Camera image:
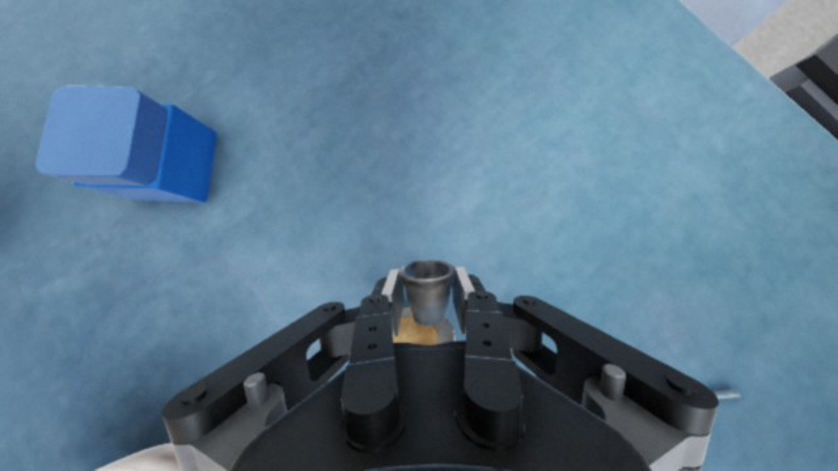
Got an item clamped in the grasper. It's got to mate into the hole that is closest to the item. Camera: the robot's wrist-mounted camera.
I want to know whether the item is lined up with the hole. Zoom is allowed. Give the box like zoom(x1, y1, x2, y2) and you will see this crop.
zoom(350, 230, 510, 390)
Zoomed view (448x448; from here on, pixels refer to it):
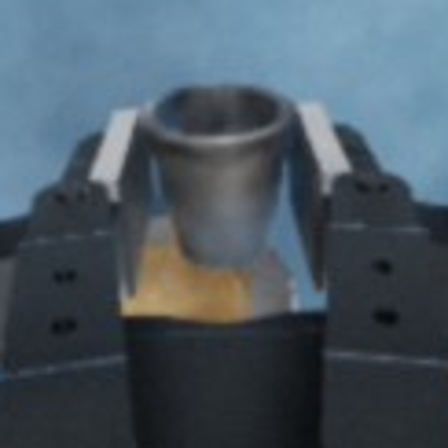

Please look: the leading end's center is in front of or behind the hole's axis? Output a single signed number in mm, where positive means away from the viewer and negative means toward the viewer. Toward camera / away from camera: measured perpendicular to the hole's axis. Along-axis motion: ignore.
10.4

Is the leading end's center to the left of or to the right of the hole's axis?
Right

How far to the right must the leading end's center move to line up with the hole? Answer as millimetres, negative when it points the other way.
-11.5

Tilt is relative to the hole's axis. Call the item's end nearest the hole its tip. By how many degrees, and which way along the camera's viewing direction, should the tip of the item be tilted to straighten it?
7.6° away from the camera

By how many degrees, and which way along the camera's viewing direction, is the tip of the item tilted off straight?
7.6° toward the camera
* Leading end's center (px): (223, 243)
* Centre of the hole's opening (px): (171, 293)
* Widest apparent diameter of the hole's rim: 139 px
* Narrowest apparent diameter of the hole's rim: 103 px
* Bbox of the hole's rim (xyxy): [102, 245, 240, 350]
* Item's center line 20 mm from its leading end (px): (219, 159)
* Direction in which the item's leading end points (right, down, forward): [0.05, 0.96, 0.27]
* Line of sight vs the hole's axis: 45.9°
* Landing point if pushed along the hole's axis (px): (223, 253)
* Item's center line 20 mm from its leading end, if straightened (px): (218, 166)
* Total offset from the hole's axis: 15.5 mm
